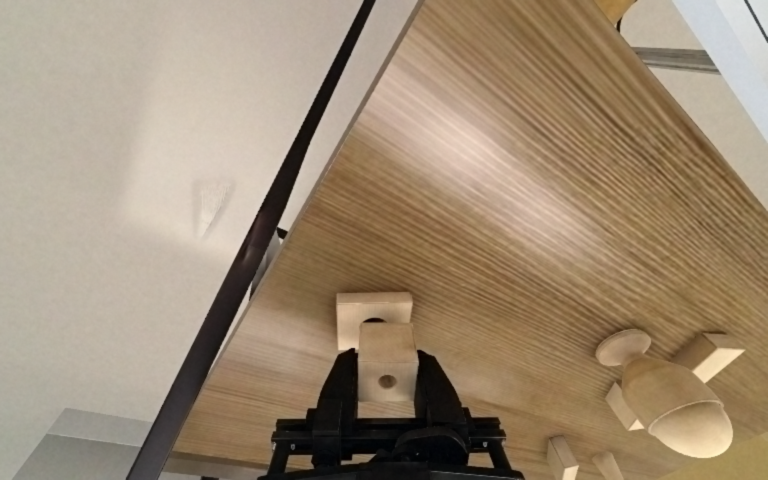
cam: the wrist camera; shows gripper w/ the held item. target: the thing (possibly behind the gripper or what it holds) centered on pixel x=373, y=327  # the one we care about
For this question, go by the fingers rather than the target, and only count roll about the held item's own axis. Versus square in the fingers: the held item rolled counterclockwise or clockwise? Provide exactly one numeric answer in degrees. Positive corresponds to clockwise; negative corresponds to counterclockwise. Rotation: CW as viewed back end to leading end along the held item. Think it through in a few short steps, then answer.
Across its leading end, its midline runs from x=360, y=341 to x=411, y=341
Square in the fingers, that would run from x=360, y=341 to x=411, y=341
So it's rolled about 0°
So: 0

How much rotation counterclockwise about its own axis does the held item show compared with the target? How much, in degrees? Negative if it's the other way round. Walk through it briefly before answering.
Across its leading end, its midline runs from x=360, y=341 to x=411, y=341
Matched to the target, that would run from x=360, y=341 to x=411, y=342
So it's rolled about 1° counterclockwise
So: 1

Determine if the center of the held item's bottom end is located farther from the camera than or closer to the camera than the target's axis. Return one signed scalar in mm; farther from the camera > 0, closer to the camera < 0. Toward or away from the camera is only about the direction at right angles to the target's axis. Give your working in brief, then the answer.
Leading end at x=385, y=341, target at x=373, y=327
Gap along the axis ≈ 11.2 mm
Pushed straight on, it lands at x=383, y=327
Its miss has a component of 0.6 px farther from the camera
Scale that way ≈ 1.06 px/mm
Offset = 0.6 / 1.06 = 0.6 mm
So: 0.6

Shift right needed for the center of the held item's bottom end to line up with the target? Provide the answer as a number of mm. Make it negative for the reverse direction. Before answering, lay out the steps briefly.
Leading end at x=385, y=341, target at x=373, y=327
Gap along the axis ≈ 11.2 mm
Pushed straight on, it lands at x=383, y=327
Its miss has a component of 10.2 px right
Scale that way ≈ 1.58 px/mm
Offset = 10.2 / 1.58 = 6.5 mm
So: -6.5

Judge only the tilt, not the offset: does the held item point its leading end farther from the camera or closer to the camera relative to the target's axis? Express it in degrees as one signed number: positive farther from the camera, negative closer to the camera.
9

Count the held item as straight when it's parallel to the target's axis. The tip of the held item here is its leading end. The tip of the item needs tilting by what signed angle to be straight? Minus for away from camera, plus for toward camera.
+9°

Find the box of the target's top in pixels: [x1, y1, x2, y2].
[335, 301, 413, 350]

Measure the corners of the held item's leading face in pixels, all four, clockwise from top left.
x=360, y=322, x=412, y=322, x=409, y=359, x=360, y=359

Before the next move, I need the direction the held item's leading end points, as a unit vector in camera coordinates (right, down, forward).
[-0.02, -0.42, 0.91]
